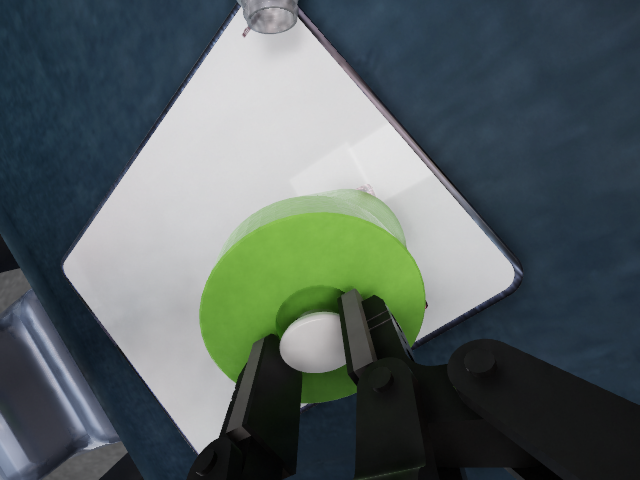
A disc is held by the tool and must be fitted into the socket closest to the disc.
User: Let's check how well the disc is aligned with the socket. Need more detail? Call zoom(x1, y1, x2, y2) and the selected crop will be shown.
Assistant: zoom(230, 240, 390, 400)
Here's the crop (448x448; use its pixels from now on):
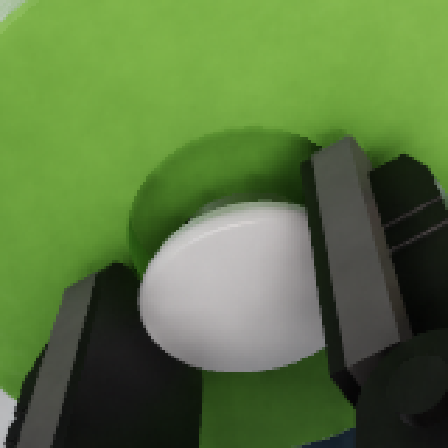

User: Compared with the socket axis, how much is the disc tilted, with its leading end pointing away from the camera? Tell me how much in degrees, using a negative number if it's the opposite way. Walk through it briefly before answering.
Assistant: Leading end at (246, 245)
10 mm back along its center line: (256, 307)
If it were straight, that would be at (256, 298)
The difference has a component of 10.4 px farther from the camera
At about 6.45 px/mm, that's 10.4 / 6.45 = 1.6 mm
Its back end leans asin(1.6 / 10) = 9° that way, so its leading end points closer to the camera
So: -9
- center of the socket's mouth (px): (244, 228)
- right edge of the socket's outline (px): (358, 206)
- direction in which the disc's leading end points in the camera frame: [-0.13, -0.51, 0.85]
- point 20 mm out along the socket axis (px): (264, 336)
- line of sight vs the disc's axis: 48 degrees
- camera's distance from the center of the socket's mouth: 12.0 cm
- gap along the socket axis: 3.7 mm
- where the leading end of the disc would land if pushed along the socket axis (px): (243, 228)
